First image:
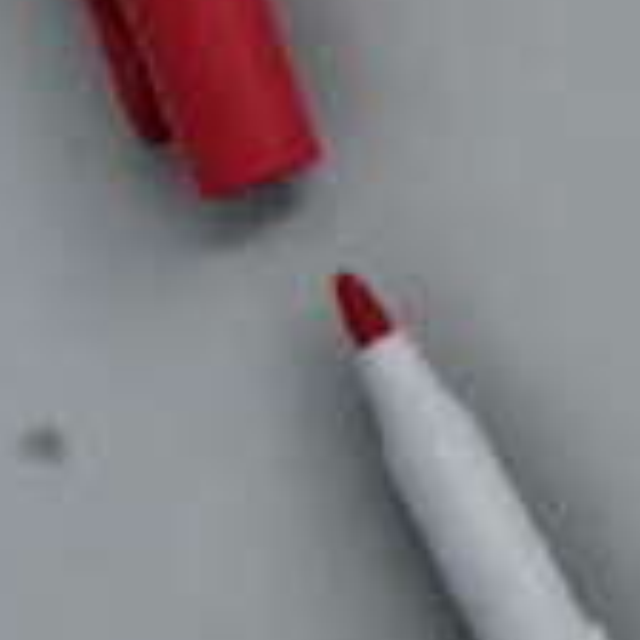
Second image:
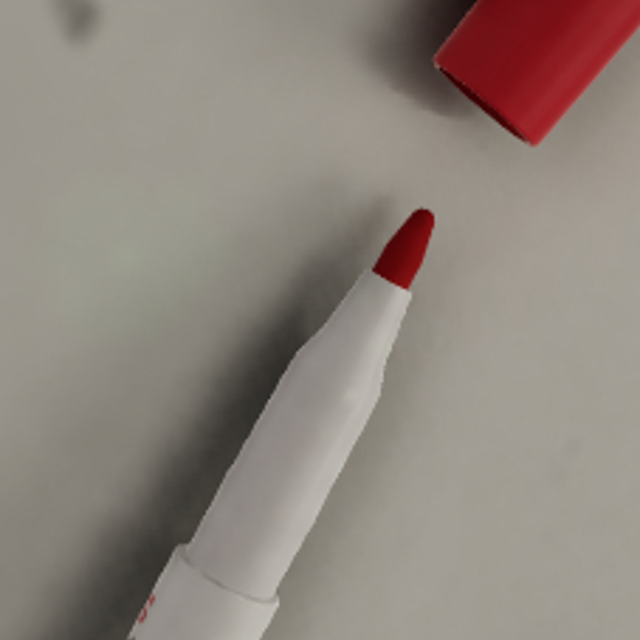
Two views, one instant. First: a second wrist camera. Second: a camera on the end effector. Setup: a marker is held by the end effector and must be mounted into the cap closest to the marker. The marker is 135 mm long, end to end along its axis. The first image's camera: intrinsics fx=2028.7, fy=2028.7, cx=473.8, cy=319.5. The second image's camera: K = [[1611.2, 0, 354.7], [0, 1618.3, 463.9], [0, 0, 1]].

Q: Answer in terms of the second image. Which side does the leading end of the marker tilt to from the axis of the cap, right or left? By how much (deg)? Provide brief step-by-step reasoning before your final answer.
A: Leading end at (428, 209)
30 mm back along its center line: (257, 521)
If it were straight, that would be at (202, 485)
The difference has a component of 65.5 px right
At about 11.73 px/mm, that's 65.5 / 11.73 = 5.6 mm
Its tail end leans asin(5.6 / 30) = 11° that way, so its leading end points left
Answer: Left, 11 degrees

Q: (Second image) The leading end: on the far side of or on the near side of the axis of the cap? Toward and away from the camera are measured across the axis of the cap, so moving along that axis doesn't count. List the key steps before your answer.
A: The second image: leading end at (428, 209), cap at (483, 105)
The first image: leading end at (340, 271), cap at (263, 182)
Let g be the gap along the axis, d the offset away from the second image's camera, and s the offset to the right in the second image
s ≈ 1.9 mm
In the second image it looks 9.2 mm out along the axis: 1.0 g + 0.07 d = 9.2
In the first image it looks 3.5 mm across the axis (right is positive): 0.66 d + 0.75 s = 3.5
Solving: g = 9.0 mm, d = 3.1 mm
Answer: Far side
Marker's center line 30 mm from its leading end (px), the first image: (512, 593)
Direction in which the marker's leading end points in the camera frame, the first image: [-0.47, -0.88, 0.05]
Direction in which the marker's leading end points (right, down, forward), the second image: [0.48, -0.86, -0.16]
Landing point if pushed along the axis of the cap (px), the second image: (499, 122)
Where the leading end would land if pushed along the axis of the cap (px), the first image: (302, 168)
